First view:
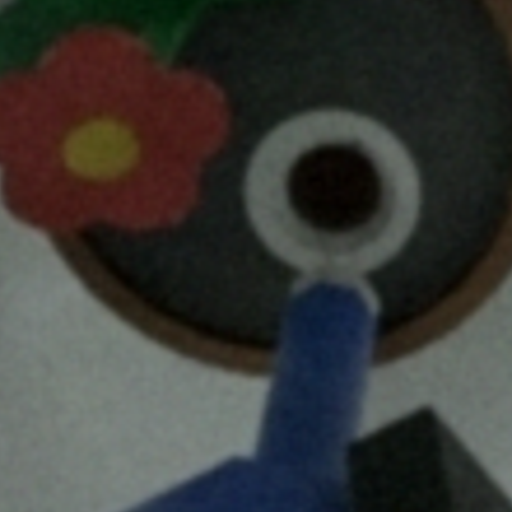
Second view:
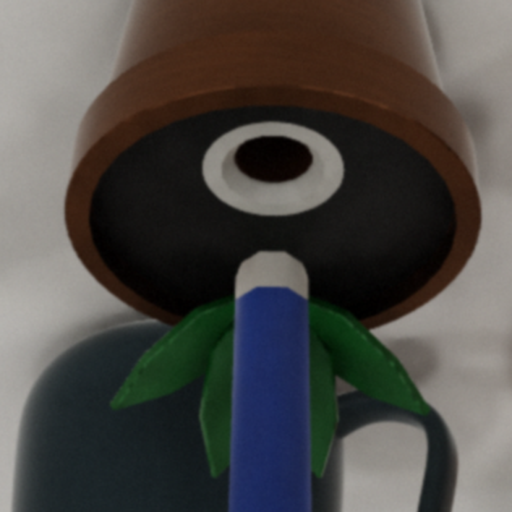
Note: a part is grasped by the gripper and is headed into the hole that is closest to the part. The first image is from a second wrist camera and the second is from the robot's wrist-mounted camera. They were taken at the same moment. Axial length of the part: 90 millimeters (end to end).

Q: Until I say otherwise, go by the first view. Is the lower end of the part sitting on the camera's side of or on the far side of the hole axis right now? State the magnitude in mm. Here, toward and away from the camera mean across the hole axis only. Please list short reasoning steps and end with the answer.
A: The first view: leading end at x=334, y=296, hole at x=332, y=194
The second view: leading end at x=271, y=269, hole at x=273, y=171
Let g be the gap along the axis, d the offset away from the first view's camera, and s the offset to the right in the first view
s ≈ 3.5 mm
In the first view it looks 11.2 mm out along the axis: 0.35 g + 0.93 d - 0.02 s = 11.2
In the second view it looks 13.7 mm out along the axis: 0.76 g - 0.46 d - 0.47 s = 13.7
Solving: g = 22.4 mm, d = 3.7 mm
Final answer: 3.7 mm to the far side
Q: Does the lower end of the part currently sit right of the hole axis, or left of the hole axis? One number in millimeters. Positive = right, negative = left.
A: +3.5
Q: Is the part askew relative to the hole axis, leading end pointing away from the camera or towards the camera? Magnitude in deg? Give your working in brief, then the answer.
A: If it were straight, the part would be seen about 24° from end-on
It's seen about 26° from end-on
Its rear end leans 26 - 24 = 2° away from the camera, so its leading end points towards the camera
Final answer: 2 deg towards
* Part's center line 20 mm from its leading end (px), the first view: x=319, y=377
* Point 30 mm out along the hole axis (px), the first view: x=305, y=286
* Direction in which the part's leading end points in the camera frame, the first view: [0.08, -0.45, 0.89]
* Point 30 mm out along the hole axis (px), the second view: x=269, y=333
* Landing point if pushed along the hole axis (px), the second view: x=274, y=149
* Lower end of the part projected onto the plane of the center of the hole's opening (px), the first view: x=351, y=227
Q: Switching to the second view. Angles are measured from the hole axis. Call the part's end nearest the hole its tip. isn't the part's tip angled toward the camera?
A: no
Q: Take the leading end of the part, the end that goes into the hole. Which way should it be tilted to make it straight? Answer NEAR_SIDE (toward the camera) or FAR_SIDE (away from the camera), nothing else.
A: NEAR_SIDE
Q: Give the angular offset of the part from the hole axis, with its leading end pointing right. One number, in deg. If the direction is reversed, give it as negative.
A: -1
